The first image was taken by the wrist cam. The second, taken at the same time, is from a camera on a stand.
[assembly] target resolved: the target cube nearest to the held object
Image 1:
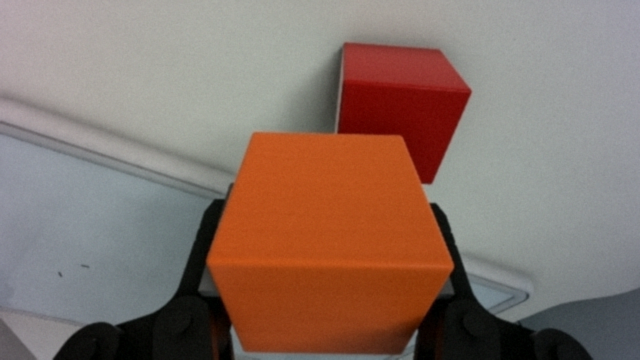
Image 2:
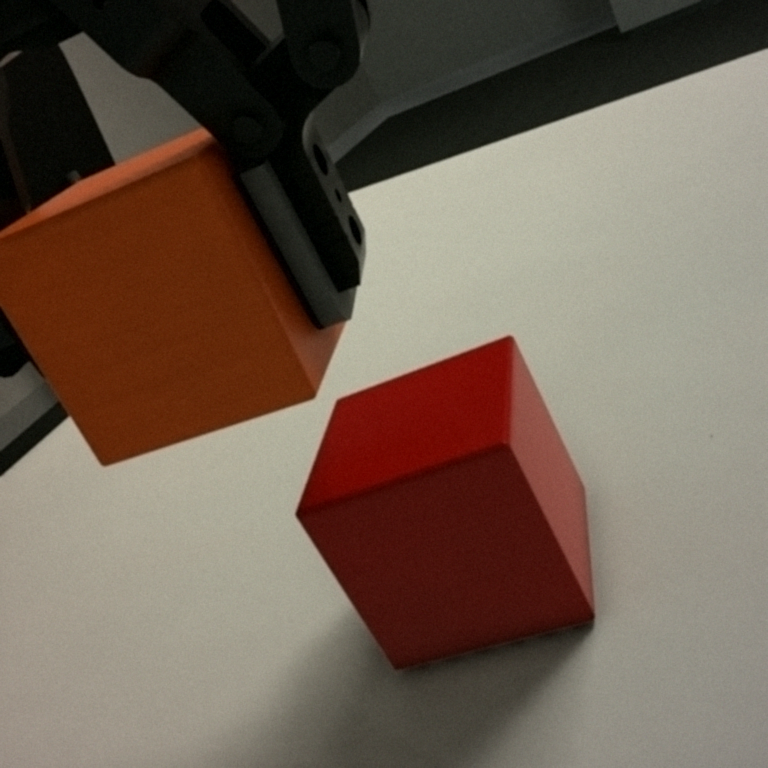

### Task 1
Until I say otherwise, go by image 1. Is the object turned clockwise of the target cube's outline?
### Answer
No.

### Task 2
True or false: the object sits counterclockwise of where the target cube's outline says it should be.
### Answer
True.
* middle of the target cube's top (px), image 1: (393, 140)
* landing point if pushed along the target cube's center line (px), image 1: (328, 148)

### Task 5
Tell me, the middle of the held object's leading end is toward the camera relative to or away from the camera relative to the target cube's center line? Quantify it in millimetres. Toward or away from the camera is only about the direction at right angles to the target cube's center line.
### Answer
away, 1.3 mm

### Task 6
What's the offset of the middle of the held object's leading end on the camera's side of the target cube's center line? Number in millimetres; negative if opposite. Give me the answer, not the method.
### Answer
-1.3
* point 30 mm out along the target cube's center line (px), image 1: (404, 186)
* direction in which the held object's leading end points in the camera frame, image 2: [0.39, 0.84, 0.38]
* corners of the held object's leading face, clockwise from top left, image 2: (179, 364), (357, 301), (317, 400), (101, 470)
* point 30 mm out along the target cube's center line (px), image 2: (349, 307)
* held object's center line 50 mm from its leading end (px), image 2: (126, 171)

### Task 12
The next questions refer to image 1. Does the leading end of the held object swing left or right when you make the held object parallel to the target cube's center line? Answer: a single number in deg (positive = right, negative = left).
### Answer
4
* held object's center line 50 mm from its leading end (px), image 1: (326, 319)
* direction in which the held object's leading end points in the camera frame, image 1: [0.01, -0.65, 0.76]

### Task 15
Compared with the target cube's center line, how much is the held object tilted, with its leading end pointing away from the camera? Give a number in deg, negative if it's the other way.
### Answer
1

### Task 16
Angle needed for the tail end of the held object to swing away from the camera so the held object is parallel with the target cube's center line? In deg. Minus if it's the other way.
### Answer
1
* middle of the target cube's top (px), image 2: (409, 417)
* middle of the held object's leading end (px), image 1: (324, 187)
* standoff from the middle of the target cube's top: 26.5 mm
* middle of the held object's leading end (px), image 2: (238, 380)
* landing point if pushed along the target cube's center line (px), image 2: (296, 472)

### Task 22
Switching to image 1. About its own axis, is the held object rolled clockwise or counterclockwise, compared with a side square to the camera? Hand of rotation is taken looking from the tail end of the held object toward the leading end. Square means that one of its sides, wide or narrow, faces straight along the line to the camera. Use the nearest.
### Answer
clockwise
